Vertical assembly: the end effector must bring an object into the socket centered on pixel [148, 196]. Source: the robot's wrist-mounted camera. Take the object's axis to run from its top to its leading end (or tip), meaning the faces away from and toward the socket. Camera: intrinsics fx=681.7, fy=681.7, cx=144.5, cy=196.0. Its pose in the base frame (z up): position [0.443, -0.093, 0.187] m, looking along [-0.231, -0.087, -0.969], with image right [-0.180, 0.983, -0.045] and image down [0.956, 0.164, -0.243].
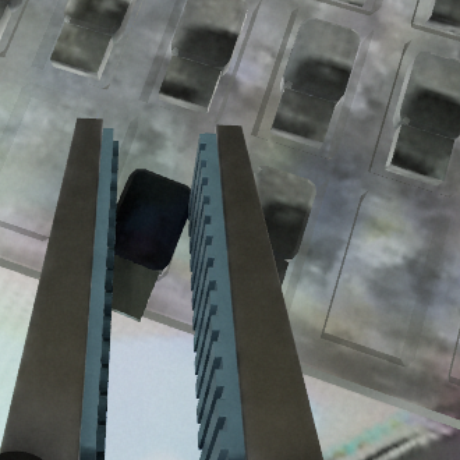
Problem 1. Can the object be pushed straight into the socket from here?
No. Swing the object's top 4.6° to the left and 2.5° toward the bottom of the picture, pivoting on its leading end. Roll it 2.5° anticlockwise, as seen from its top. Shift the object 1.6 mm to the right and 12.9 mm toward the top of the picture. Then guide it straight in.
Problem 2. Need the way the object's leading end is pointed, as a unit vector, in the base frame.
[0.06, -0.07, -1.00]
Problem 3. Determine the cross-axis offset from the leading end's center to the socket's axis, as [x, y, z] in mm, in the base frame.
[-13.0, -0.8, 0.0]
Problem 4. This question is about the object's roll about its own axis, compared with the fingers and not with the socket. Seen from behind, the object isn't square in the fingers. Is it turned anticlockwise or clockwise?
clockwise
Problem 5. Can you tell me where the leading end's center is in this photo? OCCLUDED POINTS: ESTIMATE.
[139, 247]
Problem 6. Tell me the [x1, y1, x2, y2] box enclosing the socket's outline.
[80, 115, 213, 283]
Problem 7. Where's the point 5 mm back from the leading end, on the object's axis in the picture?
[139, 242]
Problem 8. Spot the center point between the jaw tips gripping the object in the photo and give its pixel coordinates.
[155, 180]
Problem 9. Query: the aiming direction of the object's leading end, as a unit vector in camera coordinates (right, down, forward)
[-0.03, 0.29, 0.96]
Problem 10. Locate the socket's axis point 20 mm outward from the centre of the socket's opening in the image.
[143, 171]
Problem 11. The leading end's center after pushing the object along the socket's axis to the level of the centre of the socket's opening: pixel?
[140, 253]
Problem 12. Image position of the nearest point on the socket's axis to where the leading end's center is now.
[146, 187]
